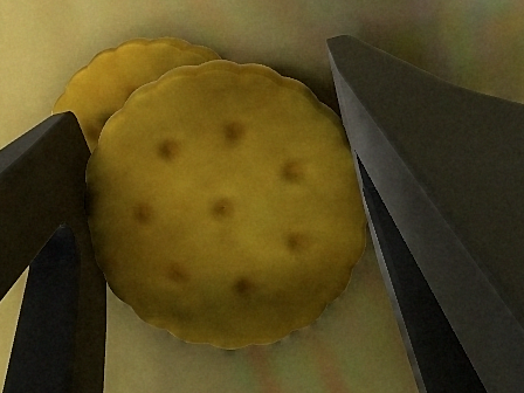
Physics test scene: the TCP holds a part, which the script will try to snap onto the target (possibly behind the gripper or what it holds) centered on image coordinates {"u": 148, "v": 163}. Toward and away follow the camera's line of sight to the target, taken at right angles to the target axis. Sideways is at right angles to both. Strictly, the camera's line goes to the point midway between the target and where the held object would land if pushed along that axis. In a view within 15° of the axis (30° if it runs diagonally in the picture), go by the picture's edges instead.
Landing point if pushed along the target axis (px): (236, 187)
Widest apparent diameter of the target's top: 250 px
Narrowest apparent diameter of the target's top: 227 px
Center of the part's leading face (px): (225, 195)
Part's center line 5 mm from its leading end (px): (223, 207)
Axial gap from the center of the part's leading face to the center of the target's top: 4.7 mm
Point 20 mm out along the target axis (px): (79, 194)

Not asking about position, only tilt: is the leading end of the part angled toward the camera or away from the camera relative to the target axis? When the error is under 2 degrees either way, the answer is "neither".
Away
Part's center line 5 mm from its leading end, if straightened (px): (213, 204)

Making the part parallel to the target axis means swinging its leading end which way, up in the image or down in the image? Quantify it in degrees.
11 degrees down

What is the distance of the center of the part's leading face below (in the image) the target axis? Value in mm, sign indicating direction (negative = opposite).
8.5

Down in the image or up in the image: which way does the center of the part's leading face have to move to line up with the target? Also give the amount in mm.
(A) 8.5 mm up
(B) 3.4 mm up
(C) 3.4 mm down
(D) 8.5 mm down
A

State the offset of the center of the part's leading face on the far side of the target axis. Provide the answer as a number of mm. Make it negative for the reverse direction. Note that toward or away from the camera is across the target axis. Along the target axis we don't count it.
-9.4

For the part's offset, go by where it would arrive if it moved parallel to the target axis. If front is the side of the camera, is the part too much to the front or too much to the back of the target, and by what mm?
Too much to the front, 9.4 mm.
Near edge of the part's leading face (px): (343, 123)
